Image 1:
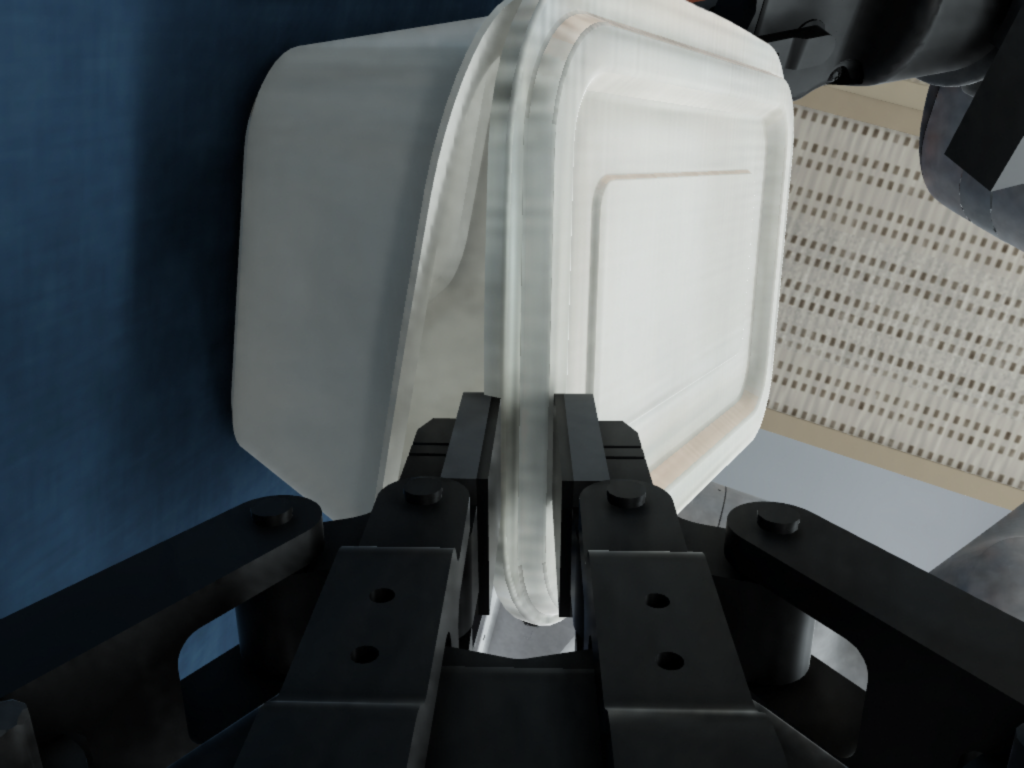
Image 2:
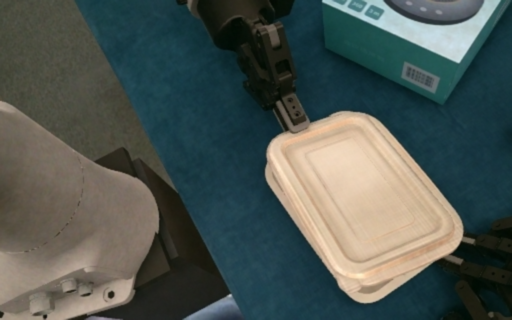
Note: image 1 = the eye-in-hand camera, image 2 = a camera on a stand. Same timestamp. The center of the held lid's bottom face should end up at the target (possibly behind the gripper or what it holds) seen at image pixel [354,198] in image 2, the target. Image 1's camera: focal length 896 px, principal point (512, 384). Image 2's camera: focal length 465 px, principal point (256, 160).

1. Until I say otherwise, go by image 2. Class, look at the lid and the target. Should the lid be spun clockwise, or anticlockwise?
anticlockwise

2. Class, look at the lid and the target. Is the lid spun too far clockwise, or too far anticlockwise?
clockwise

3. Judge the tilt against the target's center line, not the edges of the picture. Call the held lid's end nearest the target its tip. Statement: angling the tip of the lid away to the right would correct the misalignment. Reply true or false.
true

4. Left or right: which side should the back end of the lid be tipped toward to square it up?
Left

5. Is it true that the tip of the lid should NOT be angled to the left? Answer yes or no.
yes

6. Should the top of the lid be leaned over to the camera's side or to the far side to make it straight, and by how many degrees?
To the camera's side, 20 degrees.

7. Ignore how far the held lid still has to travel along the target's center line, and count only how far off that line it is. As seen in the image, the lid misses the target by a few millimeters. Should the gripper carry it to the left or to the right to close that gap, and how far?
To the left, 1 mm

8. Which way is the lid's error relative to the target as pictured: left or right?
Right
